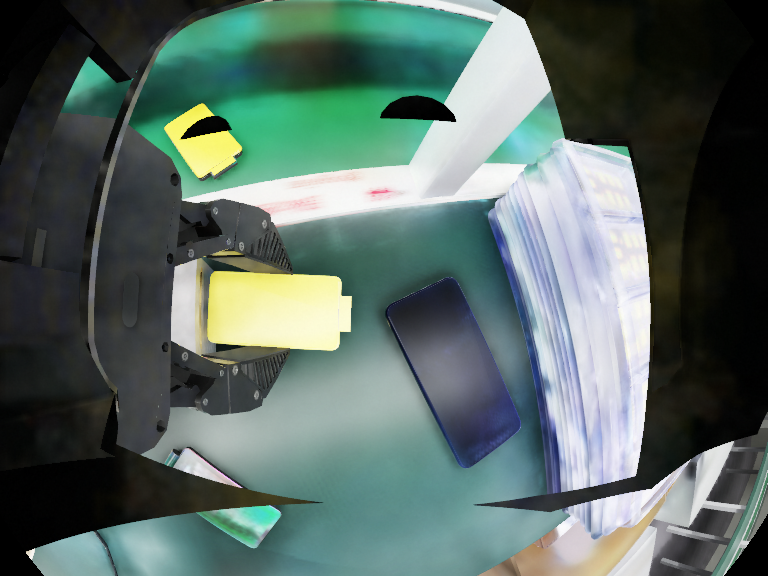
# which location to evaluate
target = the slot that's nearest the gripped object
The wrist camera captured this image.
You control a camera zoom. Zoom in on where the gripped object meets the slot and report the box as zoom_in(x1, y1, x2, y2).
zoom_in(140, 190, 380, 430)
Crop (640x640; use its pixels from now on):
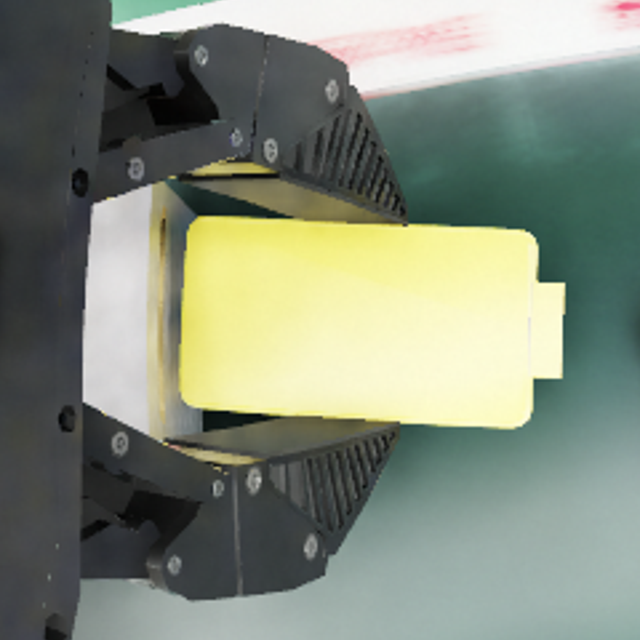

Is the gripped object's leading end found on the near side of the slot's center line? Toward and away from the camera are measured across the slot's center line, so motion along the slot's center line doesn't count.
No

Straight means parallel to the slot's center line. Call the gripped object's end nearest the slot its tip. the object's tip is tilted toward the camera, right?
no

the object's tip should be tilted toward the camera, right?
yes

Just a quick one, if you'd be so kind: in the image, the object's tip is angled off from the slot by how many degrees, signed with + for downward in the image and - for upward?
-6°

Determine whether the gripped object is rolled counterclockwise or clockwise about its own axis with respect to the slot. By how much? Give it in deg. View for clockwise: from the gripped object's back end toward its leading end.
Counterclockwise, 9°

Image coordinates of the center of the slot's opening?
(160, 312)

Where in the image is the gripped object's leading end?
(182, 310)

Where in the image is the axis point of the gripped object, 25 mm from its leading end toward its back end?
(267, 316)

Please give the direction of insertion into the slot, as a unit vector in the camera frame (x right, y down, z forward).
[-0.97, 0.05, -0.25]

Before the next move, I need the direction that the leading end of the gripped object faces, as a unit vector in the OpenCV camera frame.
[-0.99, -0.05, -0.15]

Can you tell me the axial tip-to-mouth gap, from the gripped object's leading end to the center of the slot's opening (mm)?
5.0 mm

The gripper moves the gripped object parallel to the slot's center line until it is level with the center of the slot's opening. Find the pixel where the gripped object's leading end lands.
(165, 311)

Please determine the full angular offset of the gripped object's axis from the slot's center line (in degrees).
8°
